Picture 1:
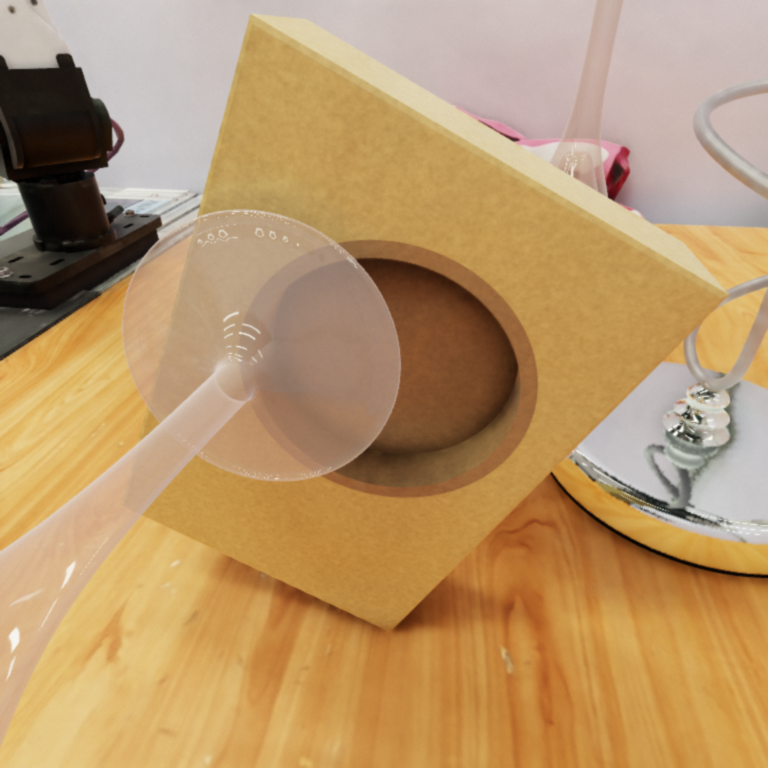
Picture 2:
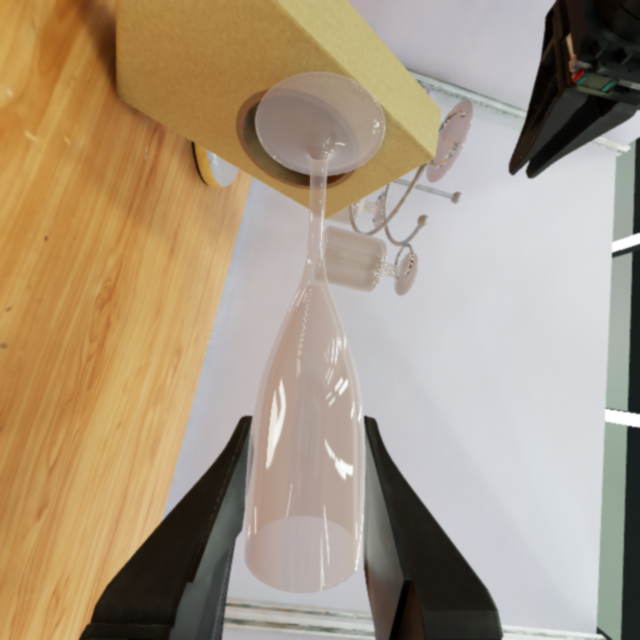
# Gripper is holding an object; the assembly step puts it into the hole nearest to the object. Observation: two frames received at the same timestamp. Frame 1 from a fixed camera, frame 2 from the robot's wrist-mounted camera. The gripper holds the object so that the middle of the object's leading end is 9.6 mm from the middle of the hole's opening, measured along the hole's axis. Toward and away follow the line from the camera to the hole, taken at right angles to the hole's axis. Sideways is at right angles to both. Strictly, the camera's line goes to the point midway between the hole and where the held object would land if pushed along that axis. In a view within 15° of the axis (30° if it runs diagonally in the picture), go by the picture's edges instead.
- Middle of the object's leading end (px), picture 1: (260, 357)
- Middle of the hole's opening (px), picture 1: (381, 388)
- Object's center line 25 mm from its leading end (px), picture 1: (217, 400)
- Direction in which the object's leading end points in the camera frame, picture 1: [0.14, -0.40, 0.91]
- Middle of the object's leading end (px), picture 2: (320, 132)
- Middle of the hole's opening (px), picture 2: (298, 149)
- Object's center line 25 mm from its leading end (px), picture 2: (318, 174)
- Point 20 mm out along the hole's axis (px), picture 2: (291, 176)
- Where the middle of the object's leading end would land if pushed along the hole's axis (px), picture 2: (323, 117)
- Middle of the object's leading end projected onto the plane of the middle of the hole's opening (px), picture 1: (274, 339)
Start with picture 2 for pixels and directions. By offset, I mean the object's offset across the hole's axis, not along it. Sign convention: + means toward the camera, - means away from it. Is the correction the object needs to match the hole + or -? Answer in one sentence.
The correction is -.
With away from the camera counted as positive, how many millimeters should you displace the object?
29.2 mm
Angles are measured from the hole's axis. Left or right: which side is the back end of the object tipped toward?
Right
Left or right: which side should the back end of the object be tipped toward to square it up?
Left
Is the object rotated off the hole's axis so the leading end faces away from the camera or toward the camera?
Toward
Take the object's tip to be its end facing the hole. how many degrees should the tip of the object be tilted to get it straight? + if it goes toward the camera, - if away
-2°
